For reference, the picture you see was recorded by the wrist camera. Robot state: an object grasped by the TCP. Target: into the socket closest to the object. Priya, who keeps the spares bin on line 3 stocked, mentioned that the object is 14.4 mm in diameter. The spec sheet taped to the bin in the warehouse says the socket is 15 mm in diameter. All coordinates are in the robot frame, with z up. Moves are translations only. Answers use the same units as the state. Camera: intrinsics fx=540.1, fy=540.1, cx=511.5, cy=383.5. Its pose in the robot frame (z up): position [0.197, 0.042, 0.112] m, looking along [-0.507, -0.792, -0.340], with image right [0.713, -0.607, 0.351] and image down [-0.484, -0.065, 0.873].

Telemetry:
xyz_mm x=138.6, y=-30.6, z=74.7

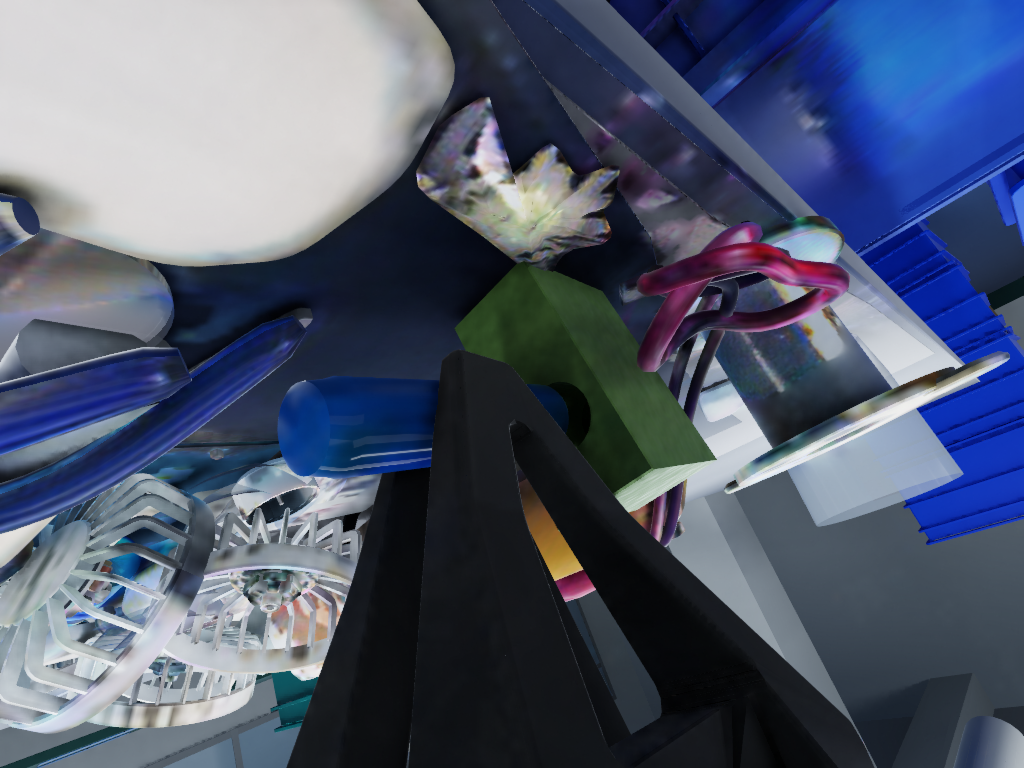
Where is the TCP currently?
x=138.6, y=-30.6, z=74.7
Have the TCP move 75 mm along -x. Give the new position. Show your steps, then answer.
Now at x=138.6, y=-30.6, z=74.7
Move by x=-75.0, y=0.0, z=0.0
x: 138.6 - 75.0 = 63.6
y: -30.6 + 0.0 = -30.6
z: 74.7 + 0.0 = 74.7
=> x=63.6, y=-30.6, z=74.7
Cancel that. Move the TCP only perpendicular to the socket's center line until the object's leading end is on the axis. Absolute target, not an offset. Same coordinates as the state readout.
x=141.7, y=-30.6, z=76.1
